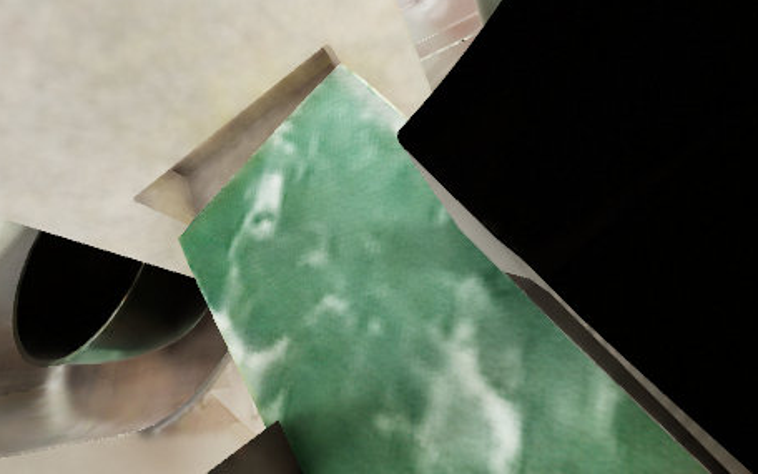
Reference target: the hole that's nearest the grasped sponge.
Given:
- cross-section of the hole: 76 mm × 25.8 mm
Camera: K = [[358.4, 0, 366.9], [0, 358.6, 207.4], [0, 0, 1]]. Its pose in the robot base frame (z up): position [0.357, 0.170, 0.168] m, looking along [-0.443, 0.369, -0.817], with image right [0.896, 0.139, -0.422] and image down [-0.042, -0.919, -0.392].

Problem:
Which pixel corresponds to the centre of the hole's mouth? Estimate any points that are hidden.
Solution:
[254, 147]
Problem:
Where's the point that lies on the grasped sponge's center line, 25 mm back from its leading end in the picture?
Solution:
[316, 217]
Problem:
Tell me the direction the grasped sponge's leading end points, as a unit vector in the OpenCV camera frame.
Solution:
[-0.58, -0.67, 0.46]
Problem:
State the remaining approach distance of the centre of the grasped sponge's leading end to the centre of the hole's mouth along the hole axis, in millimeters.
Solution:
6.0 mm
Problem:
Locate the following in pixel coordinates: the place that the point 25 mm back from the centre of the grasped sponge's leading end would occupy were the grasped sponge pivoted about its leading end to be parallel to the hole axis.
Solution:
[303, 220]
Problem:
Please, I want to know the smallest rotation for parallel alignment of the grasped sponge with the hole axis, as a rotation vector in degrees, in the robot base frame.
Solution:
[-6, -5, -7]
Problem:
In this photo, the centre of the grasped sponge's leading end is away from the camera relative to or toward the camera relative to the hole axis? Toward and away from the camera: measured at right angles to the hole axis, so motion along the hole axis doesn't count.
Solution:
Away
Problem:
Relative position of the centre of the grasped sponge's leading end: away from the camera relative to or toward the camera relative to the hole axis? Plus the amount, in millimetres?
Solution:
Away, 5.4 mm
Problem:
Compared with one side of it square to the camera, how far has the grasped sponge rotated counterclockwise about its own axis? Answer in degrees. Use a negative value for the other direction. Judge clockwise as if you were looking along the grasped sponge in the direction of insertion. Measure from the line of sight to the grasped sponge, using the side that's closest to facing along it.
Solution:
+16
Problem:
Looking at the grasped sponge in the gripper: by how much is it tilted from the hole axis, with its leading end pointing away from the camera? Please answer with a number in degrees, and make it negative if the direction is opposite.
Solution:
-5
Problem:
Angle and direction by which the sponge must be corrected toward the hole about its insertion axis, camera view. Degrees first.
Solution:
5° clockwise
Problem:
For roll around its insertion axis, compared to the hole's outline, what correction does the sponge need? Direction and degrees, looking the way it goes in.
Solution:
Clockwise 5°
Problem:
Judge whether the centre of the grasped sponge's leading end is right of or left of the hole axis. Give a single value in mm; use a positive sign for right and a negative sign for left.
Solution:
+4.3
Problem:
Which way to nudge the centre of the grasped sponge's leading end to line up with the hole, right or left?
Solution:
Left
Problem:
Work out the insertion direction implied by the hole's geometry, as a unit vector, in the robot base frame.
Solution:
[-0.61, 0.79, 0.00]
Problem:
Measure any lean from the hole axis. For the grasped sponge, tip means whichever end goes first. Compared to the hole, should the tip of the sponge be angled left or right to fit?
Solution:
Right.
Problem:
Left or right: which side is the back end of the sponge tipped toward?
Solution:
Right
